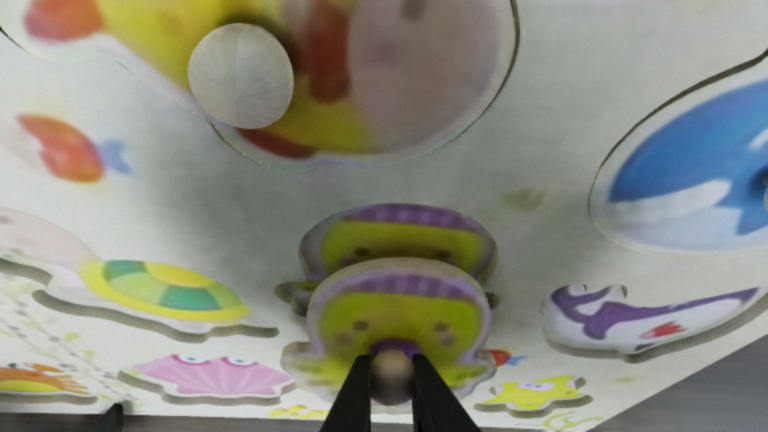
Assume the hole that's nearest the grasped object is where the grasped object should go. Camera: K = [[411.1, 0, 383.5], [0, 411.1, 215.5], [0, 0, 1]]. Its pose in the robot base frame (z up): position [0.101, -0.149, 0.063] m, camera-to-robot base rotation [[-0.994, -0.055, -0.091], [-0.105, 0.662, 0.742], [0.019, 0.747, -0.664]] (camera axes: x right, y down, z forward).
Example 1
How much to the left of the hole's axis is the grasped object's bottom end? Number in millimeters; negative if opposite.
1

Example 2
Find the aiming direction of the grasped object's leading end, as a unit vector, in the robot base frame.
[-0.01, 0.23, -0.97]

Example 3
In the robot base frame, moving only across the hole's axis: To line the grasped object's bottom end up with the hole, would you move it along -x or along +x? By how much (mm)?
+x, 1 mm

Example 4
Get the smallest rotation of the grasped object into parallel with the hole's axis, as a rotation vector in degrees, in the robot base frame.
[-14, -1, 0]

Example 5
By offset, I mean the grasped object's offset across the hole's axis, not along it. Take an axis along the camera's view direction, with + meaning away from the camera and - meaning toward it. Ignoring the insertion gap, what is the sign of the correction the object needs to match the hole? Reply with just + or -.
-

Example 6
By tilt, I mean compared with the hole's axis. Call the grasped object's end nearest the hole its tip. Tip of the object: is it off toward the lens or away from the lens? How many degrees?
Away from the lens, 13°

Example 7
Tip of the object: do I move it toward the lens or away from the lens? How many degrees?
Toward the lens, 13°

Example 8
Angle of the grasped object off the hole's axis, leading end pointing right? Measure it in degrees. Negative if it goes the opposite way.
-1
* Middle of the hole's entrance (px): (393, 284)
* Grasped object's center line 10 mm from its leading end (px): (395, 375)
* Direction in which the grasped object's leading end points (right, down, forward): [-0.03, -0.57, 0.82]
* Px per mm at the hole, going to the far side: 2.1
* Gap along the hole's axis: 9 mm
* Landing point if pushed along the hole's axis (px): (392, 311)
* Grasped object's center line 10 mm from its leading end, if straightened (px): (394, 379)
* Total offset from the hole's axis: 14 mm
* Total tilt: 14 degrees
